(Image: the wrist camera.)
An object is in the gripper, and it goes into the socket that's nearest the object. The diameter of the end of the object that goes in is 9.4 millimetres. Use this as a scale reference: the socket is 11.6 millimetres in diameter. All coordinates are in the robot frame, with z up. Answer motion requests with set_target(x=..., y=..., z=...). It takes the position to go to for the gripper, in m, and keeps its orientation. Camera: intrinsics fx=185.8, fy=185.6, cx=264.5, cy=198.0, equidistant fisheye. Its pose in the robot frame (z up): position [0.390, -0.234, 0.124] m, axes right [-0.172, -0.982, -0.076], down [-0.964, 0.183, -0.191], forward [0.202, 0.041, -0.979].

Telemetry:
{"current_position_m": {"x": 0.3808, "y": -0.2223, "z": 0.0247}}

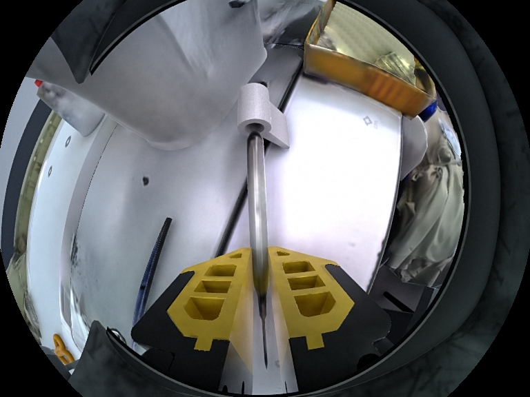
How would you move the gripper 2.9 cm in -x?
set_target(x=0.3518, y=-0.2223, z=0.0247)
